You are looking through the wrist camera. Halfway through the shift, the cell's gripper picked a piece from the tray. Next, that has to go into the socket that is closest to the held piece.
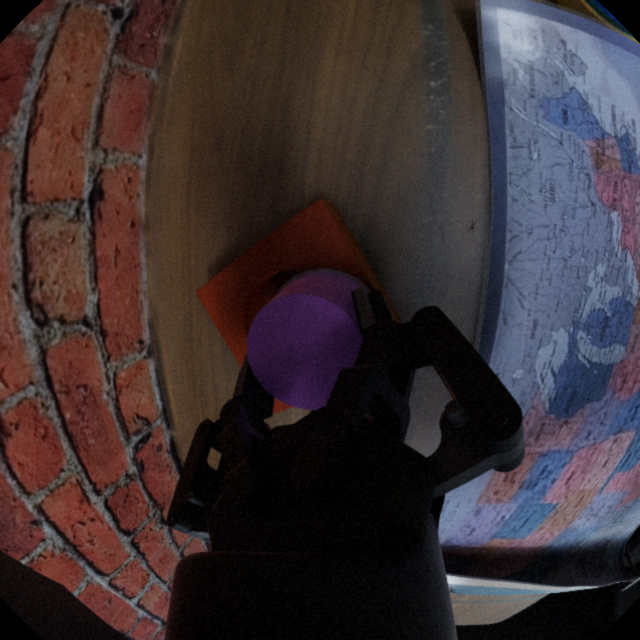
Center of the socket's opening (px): [292, 326]
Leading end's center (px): [324, 327]
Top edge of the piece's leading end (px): [325, 268]
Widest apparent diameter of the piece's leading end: 116 px
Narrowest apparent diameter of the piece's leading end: 109 px
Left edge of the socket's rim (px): [243, 321]
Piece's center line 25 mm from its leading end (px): [315, 338]
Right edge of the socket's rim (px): [348, 332]
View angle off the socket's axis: 29.5°
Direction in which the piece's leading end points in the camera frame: [0.21, -0.24, 0.95]
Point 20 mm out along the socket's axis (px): [280, 336]
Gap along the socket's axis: 5.3 mm
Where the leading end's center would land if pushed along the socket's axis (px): [326, 324]
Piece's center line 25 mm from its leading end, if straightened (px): [312, 341]
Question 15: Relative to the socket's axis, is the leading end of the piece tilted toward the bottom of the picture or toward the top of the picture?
Down
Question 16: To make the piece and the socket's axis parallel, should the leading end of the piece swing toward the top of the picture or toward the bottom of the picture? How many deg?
4.4° up
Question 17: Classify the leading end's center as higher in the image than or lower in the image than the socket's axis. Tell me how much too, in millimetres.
3.8 mm higher
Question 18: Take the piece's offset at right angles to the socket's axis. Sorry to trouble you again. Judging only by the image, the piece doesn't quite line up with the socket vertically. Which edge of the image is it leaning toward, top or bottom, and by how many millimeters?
Top, 3.8 mm
